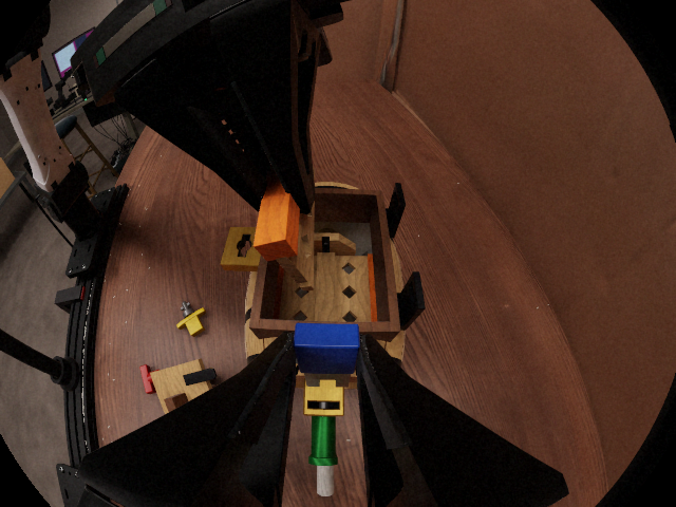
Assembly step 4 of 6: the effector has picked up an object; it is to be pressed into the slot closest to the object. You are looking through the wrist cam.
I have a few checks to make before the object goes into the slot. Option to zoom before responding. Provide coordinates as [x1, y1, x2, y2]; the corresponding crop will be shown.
[260, 340, 370, 450]
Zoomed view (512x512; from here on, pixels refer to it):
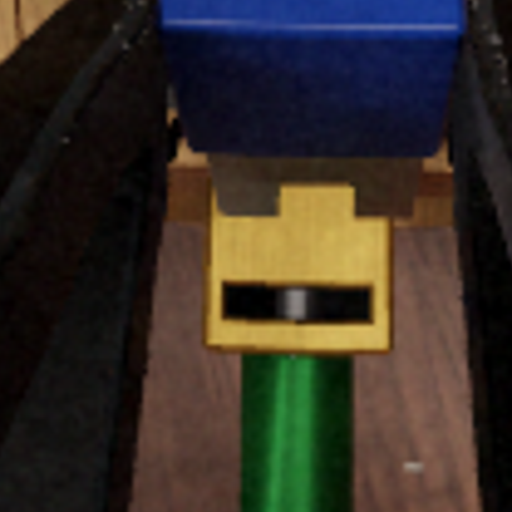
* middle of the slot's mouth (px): (298, 303)
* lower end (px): (316, 210)
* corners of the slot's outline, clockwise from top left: (225, 283), (371, 285), (371, 321), (224, 318)
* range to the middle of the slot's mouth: 18.8 cm
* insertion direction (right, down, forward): [-0.05, 0.55, 0.83]
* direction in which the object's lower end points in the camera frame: [-0.03, 0.74, 0.67]
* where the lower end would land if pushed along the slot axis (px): (312, 240)
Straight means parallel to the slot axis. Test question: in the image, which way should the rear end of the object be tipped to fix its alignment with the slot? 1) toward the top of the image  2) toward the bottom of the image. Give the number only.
2
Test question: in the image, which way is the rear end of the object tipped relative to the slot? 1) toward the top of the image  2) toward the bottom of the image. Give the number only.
1
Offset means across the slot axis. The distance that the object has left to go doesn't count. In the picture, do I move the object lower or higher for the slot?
Move it lower in the picture.
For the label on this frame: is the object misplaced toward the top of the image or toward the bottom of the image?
Top
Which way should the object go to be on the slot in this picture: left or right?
left
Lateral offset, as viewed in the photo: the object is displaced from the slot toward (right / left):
Right
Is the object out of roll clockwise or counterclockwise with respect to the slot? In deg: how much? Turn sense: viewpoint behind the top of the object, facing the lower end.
0 deg
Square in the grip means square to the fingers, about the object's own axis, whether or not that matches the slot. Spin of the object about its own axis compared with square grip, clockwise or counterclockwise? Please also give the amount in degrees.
counterclockwise, 1 deg
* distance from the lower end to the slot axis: 9.9 mm
